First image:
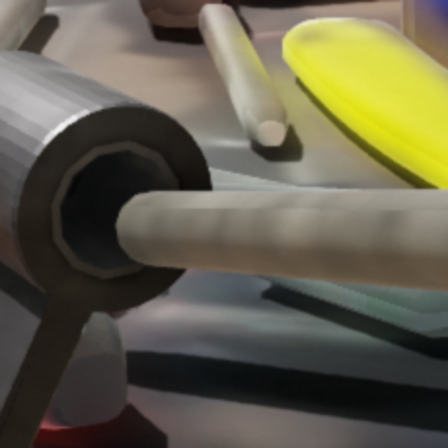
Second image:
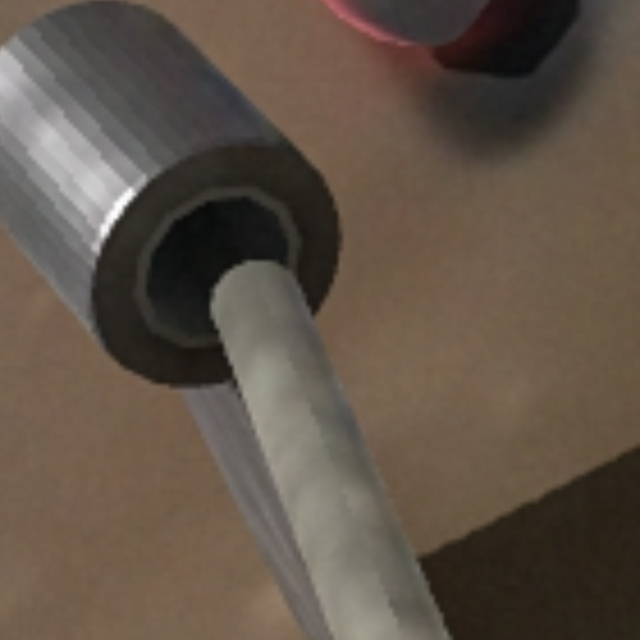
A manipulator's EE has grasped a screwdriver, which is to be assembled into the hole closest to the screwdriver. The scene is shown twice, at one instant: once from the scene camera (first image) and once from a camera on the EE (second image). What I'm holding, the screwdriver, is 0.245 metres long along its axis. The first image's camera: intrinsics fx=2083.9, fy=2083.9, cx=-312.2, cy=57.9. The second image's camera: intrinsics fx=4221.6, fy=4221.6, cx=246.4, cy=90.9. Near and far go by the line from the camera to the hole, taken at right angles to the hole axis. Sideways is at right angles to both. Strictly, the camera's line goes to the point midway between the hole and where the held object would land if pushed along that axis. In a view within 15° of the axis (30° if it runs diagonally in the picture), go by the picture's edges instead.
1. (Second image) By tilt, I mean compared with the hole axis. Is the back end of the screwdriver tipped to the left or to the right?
left

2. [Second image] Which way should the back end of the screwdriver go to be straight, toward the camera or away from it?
Away from the camera, by 14°.

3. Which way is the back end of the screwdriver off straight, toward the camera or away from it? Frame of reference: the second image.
Toward the camera, by 14°.

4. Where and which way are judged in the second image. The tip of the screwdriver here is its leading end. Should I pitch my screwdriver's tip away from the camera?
No.
